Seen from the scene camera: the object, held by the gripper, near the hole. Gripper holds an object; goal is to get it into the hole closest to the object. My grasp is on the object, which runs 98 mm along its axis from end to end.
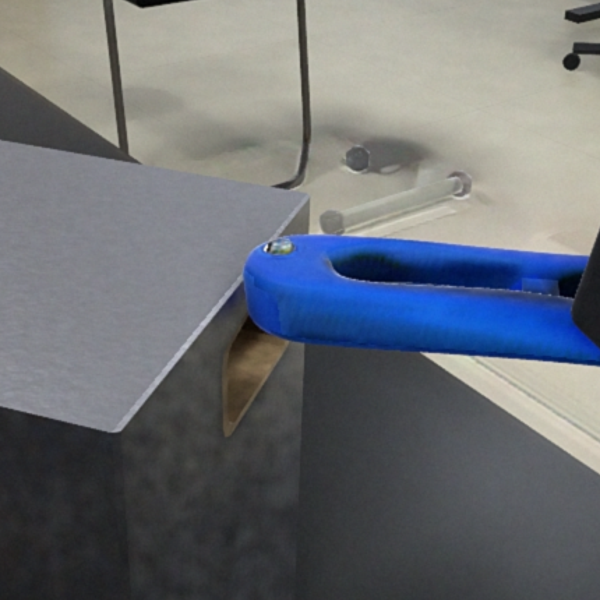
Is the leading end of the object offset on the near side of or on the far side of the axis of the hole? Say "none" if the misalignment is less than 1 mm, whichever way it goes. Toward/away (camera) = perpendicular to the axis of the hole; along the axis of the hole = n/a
near side

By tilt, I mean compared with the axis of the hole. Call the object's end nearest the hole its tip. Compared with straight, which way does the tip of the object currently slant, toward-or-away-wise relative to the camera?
Away from the camera

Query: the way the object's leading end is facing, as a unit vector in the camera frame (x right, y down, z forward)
[-0.96, -0.06, 0.27]

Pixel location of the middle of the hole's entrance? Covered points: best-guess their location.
(260, 339)

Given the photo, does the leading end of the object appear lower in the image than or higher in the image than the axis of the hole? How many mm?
higher, 7.7 mm

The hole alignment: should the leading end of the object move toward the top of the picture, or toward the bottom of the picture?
down

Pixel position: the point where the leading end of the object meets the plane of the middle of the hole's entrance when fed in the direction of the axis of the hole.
(242, 277)

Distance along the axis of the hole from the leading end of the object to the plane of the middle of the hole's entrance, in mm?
0.9 mm

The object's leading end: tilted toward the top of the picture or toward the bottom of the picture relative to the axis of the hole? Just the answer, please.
down

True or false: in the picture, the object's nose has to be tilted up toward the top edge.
True

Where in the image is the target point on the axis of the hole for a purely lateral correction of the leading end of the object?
(266, 340)

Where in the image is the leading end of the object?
(249, 278)

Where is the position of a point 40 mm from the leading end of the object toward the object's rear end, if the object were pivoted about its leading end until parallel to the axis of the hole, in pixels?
(557, 339)
